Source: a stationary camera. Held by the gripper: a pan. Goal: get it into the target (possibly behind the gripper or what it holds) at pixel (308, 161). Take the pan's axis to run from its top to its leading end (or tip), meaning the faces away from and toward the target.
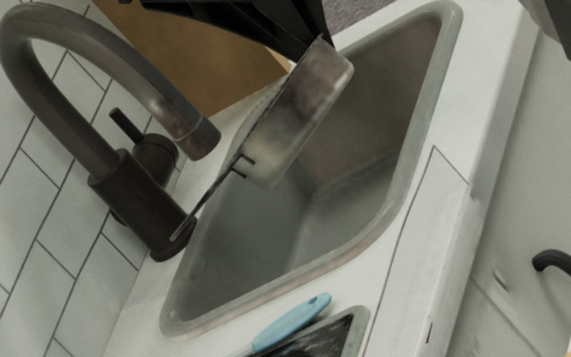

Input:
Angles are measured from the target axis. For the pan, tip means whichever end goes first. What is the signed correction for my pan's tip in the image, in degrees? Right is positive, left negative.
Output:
-13°
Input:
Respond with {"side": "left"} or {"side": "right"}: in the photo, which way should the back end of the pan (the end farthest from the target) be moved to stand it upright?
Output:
{"side": "right"}
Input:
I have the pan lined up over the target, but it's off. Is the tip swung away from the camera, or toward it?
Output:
Toward the camera.
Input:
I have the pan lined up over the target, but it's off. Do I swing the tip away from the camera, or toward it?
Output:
Away from the camera.
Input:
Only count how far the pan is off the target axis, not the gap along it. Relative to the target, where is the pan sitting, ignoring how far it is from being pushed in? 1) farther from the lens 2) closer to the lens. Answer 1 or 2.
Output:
2
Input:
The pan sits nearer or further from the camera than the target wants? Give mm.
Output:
Nearer, 17 mm.
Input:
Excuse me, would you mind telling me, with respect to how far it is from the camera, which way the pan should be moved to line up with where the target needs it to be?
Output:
Farther from the camera
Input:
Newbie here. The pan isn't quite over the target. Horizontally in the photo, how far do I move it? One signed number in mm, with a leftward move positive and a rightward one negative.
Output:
+14 mm
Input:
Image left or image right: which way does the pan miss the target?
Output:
Image right
